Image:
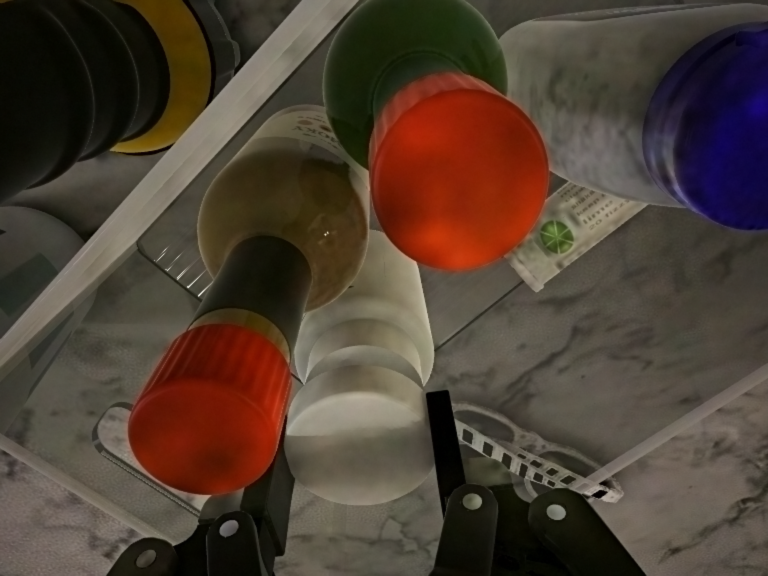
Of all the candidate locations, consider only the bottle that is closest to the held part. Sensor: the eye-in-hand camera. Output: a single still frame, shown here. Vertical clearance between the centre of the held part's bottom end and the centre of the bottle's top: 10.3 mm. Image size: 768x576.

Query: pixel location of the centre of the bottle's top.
(363,396)
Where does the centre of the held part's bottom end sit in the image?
(361,422)
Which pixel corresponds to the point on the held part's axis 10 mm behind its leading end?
(360,445)
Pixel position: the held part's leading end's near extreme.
(362,363)
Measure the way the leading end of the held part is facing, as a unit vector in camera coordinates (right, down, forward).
[-0.02, -0.48, 0.88]
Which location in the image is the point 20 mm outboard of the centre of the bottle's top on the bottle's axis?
(363,437)
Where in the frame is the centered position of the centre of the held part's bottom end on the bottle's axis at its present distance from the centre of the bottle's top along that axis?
(363,416)
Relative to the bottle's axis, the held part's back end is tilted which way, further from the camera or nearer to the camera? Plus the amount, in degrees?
3° further
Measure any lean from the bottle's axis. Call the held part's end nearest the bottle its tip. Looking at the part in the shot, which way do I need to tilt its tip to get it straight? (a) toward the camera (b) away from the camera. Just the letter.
b
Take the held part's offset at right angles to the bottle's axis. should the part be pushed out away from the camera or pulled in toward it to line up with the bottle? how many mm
pulled in toward the camera, 2.4 mm
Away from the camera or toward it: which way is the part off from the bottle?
away
